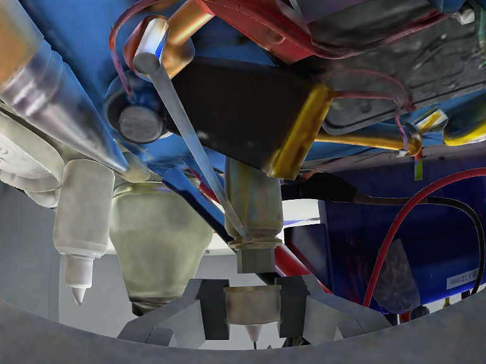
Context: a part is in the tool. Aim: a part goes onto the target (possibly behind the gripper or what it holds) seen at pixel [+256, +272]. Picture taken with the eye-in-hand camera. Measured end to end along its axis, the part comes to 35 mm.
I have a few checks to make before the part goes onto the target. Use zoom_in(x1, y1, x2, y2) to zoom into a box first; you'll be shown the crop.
zoom_in(200, 234, 330, 364)
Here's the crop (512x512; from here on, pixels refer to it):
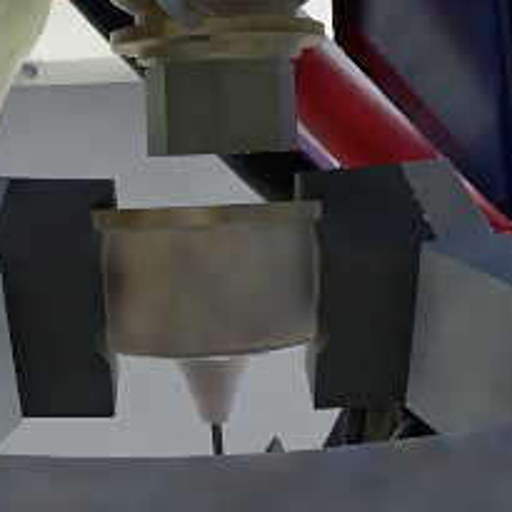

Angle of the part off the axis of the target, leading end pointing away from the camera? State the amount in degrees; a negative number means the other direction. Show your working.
If it were straight, the part would be seen about 93° from end-on
It's seen about 89° from end-on
Its tail end leans 93 - 89 = 4° nearer to the camera, so its leading end points further from the camera
Answer: 4

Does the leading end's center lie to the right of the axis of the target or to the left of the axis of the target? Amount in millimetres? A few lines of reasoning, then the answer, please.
Leading end at (206, 208), target at (223, 154)
Gap along the axis ≈ 4.8 mm
Pushed straight on, it lands at (204, 154)
Its miss has a component of 19.2 px to the left
Scale that way ≈ 11.26 px/mm
Offset = 19.2 / 11.26 = 1.7 mm
Answer: Left, 1.7 mm

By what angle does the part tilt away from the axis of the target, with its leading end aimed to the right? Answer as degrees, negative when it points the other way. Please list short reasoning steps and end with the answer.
Leading end at (206, 208)
20 mm back along its center line: (215, 429)
If it were straight, that would be at (214, 425)
The difference has a component of 1.1 px to the right
At about 11.79 px/mm, that's 1.1 / 11.79 = 0.1 mm
Its tail end leans asin(0.1 / 20) = 0° that way
Answer: 0
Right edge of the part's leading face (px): (319, 200)
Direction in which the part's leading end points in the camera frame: [-0.04, -0.90, 0.44]
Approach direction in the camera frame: [-0.03, -0.93, 0.37]
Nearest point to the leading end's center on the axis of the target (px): (225, 204)
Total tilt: 4 deg
